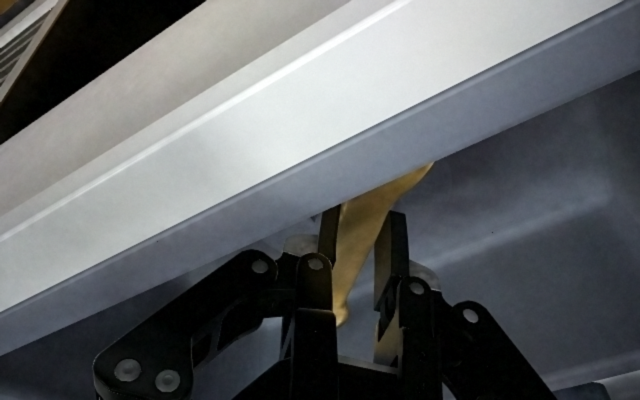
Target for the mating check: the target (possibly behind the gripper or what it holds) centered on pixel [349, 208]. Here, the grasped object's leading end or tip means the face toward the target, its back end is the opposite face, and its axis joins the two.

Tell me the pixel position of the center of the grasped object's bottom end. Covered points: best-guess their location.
[350, 223]

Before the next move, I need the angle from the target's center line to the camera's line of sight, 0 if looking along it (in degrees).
50 degrees

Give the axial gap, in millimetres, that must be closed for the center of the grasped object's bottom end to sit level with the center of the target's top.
9 mm

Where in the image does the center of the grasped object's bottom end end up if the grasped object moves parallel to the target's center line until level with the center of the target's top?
[348, 209]

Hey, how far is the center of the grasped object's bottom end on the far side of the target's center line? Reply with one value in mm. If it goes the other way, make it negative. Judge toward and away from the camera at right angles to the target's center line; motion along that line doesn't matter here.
0

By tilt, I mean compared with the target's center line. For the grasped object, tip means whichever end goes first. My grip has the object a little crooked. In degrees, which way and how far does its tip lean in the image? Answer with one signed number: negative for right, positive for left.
5°

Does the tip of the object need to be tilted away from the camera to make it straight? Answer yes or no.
no

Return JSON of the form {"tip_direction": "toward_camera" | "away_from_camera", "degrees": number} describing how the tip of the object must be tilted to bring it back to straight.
{"tip_direction": "toward_camera", "degrees": 2}
